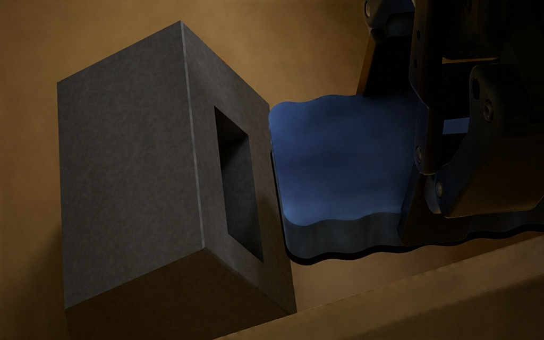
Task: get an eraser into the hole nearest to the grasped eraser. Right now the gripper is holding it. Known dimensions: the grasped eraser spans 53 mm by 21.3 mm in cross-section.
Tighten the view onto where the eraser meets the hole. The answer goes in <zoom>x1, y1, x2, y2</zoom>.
<zoom>130, 40, 430, 340</zoom>
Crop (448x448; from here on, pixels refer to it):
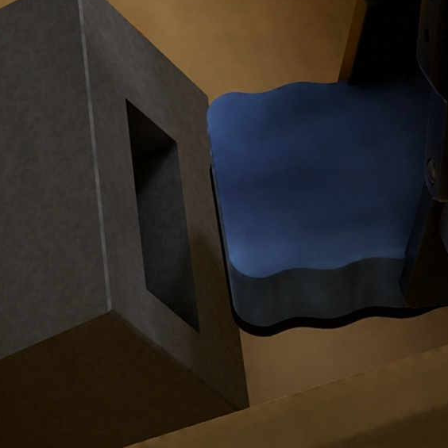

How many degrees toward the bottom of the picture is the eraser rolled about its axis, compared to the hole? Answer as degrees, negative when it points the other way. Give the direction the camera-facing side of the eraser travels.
-1

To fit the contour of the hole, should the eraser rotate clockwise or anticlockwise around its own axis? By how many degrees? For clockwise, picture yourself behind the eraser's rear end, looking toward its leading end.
anticlockwise, 1°

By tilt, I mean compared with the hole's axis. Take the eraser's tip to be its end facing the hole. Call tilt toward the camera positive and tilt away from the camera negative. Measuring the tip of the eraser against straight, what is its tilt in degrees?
+23°

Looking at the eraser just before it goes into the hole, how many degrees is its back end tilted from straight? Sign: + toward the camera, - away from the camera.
-23°

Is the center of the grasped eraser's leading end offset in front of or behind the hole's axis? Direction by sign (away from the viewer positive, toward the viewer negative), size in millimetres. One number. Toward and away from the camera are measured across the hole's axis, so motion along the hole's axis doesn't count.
-8

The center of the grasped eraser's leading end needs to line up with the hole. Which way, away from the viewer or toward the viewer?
away

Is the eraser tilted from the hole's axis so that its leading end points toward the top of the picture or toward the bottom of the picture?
up

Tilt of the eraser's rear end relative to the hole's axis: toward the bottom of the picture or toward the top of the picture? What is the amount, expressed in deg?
down, 16°

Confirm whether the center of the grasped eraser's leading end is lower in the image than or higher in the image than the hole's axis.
lower
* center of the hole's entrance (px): (162, 213)
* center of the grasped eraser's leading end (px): (217, 216)
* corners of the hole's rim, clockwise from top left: (125, 95), (176, 142), (200, 334), (146, 291)
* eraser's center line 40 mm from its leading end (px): (400, 190)
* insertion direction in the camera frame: [-0.85, 0.38, 0.37]
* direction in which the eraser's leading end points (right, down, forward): [-0.99, 0.14, -0.02]
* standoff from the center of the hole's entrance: 15 mm
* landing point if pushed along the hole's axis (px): (160, 242)
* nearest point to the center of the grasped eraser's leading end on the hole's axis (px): (218, 187)
